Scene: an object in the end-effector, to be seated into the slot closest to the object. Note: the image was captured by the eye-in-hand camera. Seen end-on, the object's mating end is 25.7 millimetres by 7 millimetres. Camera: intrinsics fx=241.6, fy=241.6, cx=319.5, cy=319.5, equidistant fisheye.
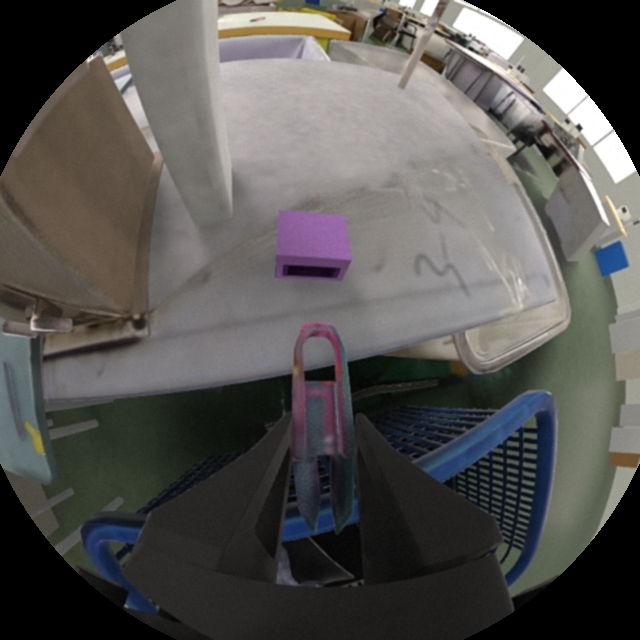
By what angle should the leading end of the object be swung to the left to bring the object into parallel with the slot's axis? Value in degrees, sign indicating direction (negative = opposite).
1

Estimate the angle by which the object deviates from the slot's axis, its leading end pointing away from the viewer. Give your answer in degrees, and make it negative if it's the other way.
8

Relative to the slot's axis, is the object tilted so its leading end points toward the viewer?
No

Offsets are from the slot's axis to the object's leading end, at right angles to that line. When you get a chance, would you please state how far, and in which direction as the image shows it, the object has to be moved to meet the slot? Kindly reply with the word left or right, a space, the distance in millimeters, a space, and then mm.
left 2.3 mm

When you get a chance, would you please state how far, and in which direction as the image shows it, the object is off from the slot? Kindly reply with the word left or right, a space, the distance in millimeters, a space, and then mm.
right 2.3 mm

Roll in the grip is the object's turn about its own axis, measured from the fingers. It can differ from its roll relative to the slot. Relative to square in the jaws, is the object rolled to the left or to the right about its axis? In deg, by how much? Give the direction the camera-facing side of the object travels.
Right, 9 degrees

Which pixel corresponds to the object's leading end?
[318, 325]

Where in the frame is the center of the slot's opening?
[311, 271]

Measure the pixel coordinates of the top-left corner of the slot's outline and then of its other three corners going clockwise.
[288, 265], [336, 268], [332, 277], [287, 275]

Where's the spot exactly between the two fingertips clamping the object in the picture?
[324, 423]

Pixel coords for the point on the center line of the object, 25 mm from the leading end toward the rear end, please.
[320, 370]

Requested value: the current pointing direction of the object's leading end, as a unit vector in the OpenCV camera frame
[-0.04, -0.86, 0.51]

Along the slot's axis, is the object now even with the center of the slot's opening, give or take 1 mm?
No

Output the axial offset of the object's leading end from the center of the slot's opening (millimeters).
35.0 mm

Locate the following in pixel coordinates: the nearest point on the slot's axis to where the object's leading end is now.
[314, 326]

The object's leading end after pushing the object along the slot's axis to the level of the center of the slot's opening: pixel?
[315, 271]
